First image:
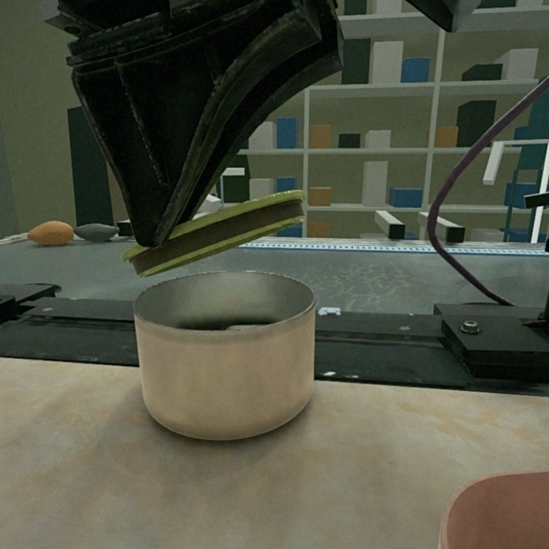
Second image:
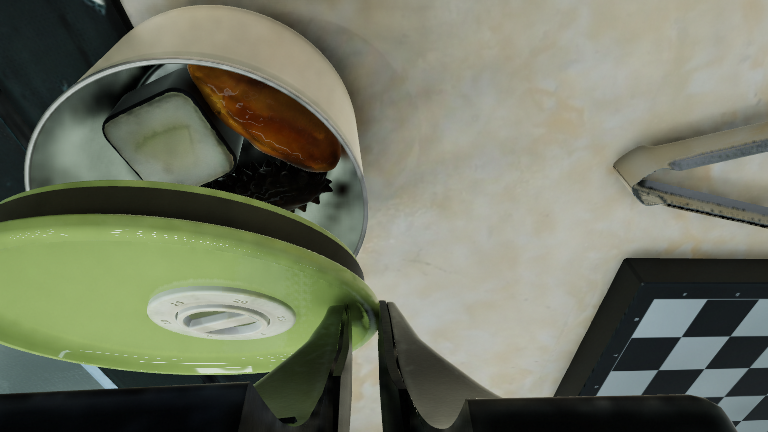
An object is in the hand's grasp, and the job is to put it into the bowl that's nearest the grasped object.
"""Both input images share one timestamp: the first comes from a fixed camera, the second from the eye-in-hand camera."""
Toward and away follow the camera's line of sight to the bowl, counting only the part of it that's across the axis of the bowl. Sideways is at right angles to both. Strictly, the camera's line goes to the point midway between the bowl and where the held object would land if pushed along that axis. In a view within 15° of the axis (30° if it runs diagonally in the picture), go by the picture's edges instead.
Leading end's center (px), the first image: [224, 248]
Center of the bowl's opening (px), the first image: [226, 296]
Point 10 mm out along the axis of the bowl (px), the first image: [226, 281]
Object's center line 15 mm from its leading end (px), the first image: [216, 226]
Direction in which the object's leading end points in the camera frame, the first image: [0.34, 0.94, 0.07]
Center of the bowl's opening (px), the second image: [209, 216]
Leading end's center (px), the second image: [189, 278]
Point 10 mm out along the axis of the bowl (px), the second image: [203, 234]
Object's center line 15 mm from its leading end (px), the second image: [180, 325]
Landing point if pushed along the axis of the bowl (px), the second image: [208, 217]
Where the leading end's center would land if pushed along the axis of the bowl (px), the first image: [226, 295]
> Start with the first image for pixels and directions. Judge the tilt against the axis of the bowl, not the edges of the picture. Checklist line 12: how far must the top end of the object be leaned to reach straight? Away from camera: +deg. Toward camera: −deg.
-13.3°
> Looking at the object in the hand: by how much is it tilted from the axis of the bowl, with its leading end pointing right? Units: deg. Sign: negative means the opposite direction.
18.3
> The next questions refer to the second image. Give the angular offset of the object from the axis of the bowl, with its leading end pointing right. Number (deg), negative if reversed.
-6.8
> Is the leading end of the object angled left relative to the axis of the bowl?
Yes
